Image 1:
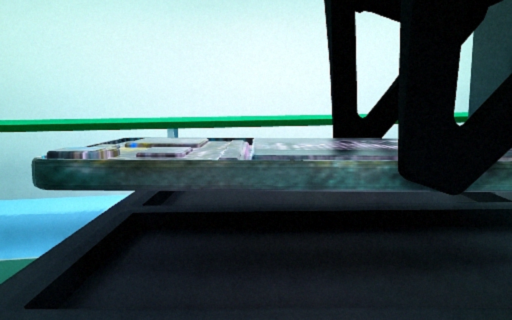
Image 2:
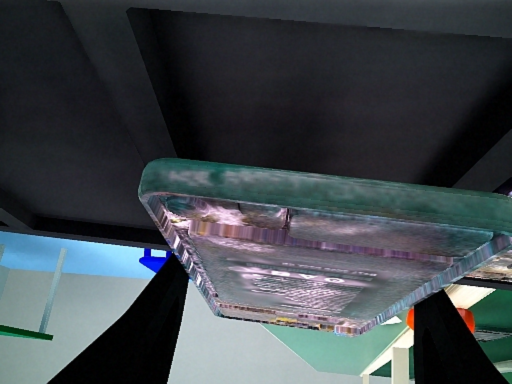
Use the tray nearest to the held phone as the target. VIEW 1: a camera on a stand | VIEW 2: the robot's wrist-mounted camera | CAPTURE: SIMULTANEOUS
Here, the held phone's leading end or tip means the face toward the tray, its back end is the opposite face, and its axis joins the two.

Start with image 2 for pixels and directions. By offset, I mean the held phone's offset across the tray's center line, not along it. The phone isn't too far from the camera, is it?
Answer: Yes, it is.
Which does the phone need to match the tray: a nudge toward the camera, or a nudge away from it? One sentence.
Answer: It needs a nudge toward the camera.
